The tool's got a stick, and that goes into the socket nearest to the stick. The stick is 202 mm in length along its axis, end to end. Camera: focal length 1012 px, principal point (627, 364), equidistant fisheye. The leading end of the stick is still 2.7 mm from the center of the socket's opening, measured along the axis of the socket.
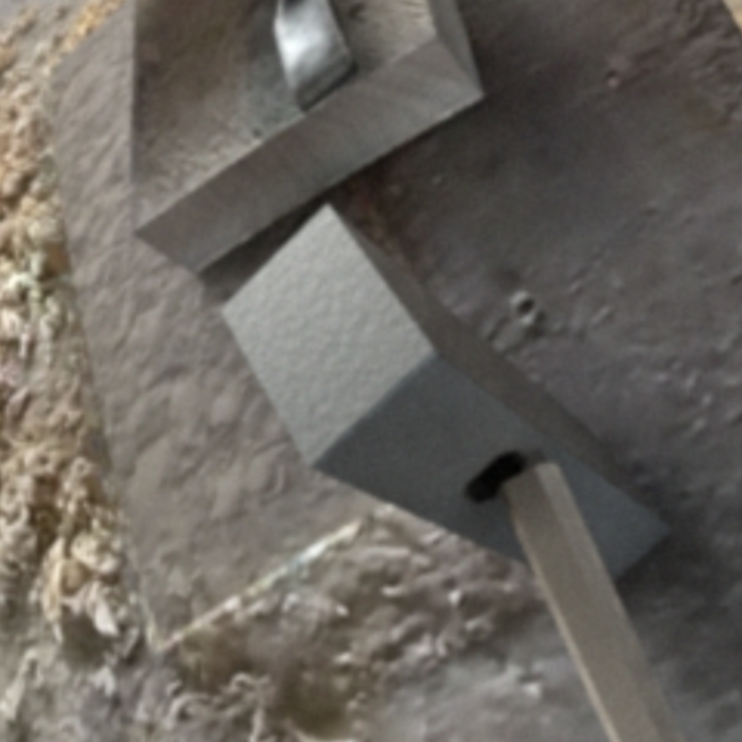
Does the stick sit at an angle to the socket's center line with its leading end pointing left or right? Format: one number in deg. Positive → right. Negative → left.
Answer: 13
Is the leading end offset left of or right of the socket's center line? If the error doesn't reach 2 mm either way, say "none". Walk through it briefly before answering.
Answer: Leading end at (528, 477), socket at (496, 477)
Gap along the axis ≈ 2.7 mm
Pushed straight in, it lands at (519, 466)
Its miss has a component of 25.3 px right
Scale that way ≈ 5.79 px/mm
Offset = 25.3 / 5.79 = 4.4 mm
Final answer: right
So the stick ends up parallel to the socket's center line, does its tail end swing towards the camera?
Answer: yes
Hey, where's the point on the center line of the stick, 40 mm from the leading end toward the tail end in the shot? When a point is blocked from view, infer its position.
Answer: (624, 691)
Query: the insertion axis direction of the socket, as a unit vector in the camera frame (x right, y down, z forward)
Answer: [-0.59, -0.65, 0.49]
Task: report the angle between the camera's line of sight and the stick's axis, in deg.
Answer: 75°
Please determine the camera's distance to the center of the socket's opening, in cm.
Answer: 17.4 cm
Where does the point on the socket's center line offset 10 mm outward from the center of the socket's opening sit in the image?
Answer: (527, 519)
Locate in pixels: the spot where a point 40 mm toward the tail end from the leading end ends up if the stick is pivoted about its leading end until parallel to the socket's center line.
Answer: (668, 655)
